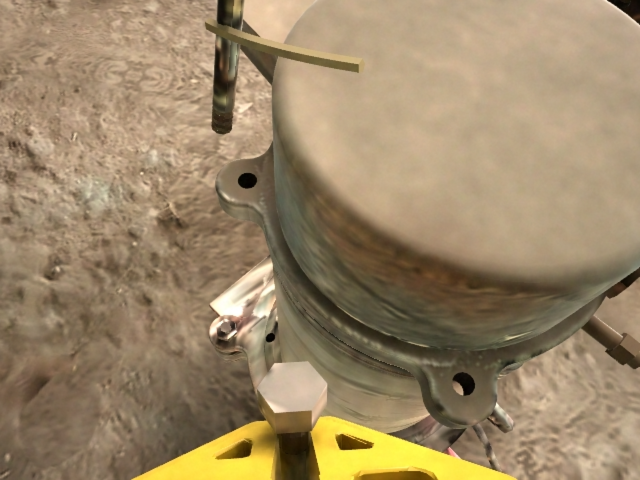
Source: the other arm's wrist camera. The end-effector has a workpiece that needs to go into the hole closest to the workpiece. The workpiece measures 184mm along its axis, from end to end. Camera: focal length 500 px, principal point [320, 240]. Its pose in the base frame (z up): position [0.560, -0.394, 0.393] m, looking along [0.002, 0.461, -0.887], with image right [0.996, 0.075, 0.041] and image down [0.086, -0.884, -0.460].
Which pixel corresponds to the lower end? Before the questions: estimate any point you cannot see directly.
[221, 128]
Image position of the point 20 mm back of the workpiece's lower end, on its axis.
[226, 63]
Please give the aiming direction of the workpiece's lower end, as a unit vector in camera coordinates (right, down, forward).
[-0.21, 0.56, 0.80]
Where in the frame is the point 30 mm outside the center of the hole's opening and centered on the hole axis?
[237, 114]
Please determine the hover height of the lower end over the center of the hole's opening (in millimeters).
27
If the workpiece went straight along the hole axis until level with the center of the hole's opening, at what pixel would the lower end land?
[233, 186]
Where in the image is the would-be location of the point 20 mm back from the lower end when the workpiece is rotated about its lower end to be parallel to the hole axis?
[209, 69]
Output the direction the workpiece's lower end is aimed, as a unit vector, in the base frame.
[-0.16, -0.14, -0.98]
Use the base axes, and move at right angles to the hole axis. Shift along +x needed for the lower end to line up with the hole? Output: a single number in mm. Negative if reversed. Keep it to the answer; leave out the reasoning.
4
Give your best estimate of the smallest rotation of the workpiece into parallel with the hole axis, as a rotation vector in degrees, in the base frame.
[8, -9, 0]
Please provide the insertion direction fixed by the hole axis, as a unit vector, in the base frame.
[0.00, 0.00, -1.00]
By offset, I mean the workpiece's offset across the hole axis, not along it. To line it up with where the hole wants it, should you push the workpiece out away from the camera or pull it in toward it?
Push out
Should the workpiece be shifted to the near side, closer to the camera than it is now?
No
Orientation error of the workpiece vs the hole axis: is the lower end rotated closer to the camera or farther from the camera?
closer
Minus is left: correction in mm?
4 mm
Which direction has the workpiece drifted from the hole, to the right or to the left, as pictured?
It has drifted to the left.
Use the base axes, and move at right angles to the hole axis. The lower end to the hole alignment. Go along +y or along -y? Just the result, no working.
+y
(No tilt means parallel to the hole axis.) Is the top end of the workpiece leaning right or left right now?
Right
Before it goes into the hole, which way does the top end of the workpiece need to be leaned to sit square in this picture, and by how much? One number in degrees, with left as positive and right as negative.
11°
